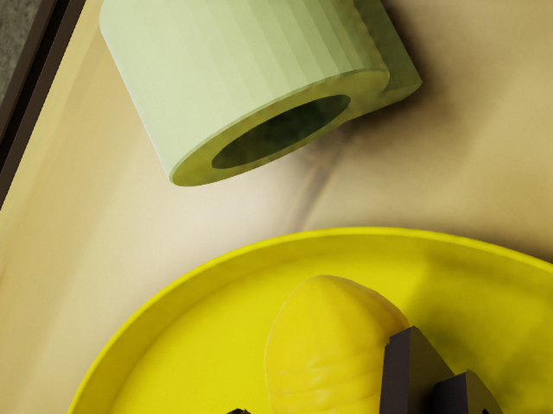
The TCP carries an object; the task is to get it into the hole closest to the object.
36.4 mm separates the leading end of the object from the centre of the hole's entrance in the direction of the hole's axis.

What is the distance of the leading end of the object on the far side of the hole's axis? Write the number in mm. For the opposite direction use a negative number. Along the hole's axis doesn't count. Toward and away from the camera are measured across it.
-7.9
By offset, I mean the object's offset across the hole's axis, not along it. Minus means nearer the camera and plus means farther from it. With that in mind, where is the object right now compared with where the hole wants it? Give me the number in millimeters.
-7.9 mm
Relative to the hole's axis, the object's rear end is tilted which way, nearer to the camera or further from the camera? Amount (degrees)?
2° further
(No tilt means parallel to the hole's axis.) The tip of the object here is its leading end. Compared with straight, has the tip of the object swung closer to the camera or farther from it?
closer
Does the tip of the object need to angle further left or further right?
Further left
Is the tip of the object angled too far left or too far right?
Too far right
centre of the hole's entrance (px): (281, 133)
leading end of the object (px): (313, 277)
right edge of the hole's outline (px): (351, 100)
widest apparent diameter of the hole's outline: 154 px
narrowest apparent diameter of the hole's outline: 33 px
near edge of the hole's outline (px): (275, 116)
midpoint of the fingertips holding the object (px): (349, 413)
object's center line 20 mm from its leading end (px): (340, 358)
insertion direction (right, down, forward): [-0.43, -0.90, 0.11]
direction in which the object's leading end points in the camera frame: [-0.32, -0.95, 0.08]
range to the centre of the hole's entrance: 16.5 cm
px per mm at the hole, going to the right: 3.9
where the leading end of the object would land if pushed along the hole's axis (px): (248, 142)
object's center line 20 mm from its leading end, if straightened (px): (350, 354)
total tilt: 7°
